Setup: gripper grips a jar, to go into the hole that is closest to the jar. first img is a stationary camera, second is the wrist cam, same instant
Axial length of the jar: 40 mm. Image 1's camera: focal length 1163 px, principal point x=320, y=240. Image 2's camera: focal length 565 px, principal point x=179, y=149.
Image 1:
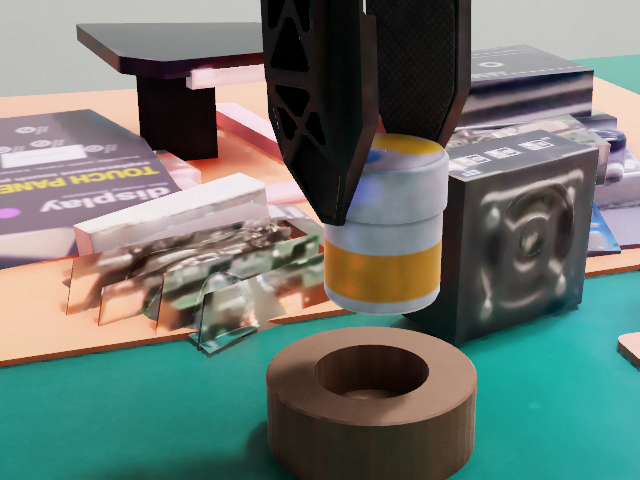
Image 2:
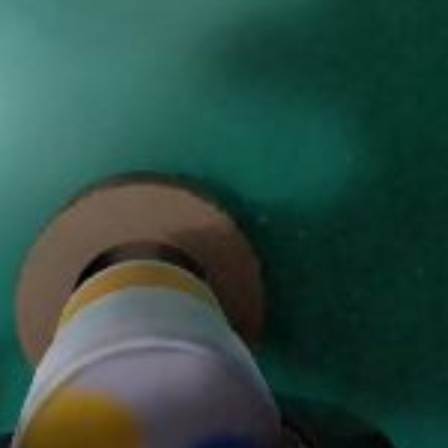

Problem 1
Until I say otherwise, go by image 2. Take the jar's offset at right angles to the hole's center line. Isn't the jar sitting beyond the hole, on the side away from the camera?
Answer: No
